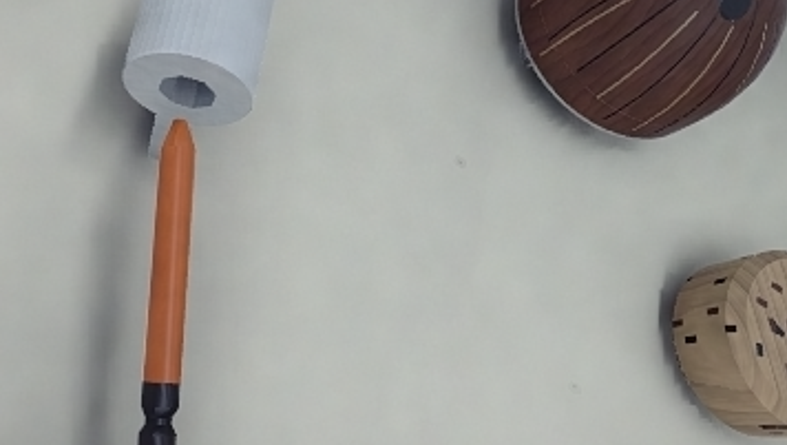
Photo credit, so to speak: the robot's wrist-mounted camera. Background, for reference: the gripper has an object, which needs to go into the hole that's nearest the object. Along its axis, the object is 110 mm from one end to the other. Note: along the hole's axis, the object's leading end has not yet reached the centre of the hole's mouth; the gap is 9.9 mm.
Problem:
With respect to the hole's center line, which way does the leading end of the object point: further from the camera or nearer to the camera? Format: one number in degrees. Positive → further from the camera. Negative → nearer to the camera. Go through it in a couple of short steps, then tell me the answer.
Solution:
If it were straight, the object would be seen about 63° from end-on
It's seen about 69° from end-on
Its rear end leans 69 - 63 = 6° further from the camera, so its leading end points nearer to the camera
Answer: -6

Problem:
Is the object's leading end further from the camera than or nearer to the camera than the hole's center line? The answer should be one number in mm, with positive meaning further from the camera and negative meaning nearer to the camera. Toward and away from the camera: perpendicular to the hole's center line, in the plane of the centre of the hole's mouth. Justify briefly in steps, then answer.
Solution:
Leading end at [179, 121], hole at [187, 92]
Gap along the axis ≈ 9.9 mm
Pushed straight in, it lands at [190, 76]
Its miss has a component of 16.4 px nearer to the camera
Scale that way ≈ 2.58 px/mm
Offset = 16.4 / 2.58 = 6.4 mm
Answer: -6.4

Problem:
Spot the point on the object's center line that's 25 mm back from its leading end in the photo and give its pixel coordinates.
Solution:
[170, 250]

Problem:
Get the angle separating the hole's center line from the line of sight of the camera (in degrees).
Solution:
60

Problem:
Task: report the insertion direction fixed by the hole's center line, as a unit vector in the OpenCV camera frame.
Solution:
[0.20, -0.93, 0.32]

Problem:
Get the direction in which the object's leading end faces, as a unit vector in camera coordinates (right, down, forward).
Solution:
[0.06, -0.98, 0.20]

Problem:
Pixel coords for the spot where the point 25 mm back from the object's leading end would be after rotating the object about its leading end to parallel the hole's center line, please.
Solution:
[150, 243]
